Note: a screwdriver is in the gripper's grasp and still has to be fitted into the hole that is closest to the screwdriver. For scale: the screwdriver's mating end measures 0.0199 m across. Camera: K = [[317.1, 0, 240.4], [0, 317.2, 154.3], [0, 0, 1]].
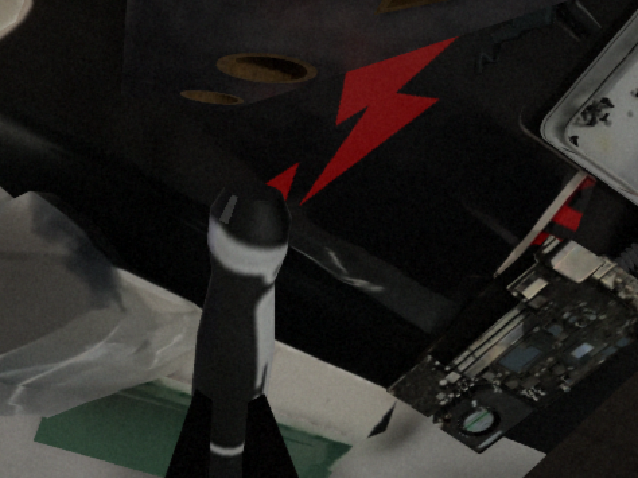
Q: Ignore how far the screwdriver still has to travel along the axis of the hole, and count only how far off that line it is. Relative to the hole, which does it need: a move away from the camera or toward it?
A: away
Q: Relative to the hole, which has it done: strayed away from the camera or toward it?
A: toward
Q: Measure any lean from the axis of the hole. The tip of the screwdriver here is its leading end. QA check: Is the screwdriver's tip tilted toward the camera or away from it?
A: The tip is tilted 12° toward the camera.
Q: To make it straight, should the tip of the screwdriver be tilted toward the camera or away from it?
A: The tip should be tilted 12° away from the camera.
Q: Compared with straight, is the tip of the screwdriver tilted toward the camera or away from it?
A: The tip is tilted 12° toward the camera.
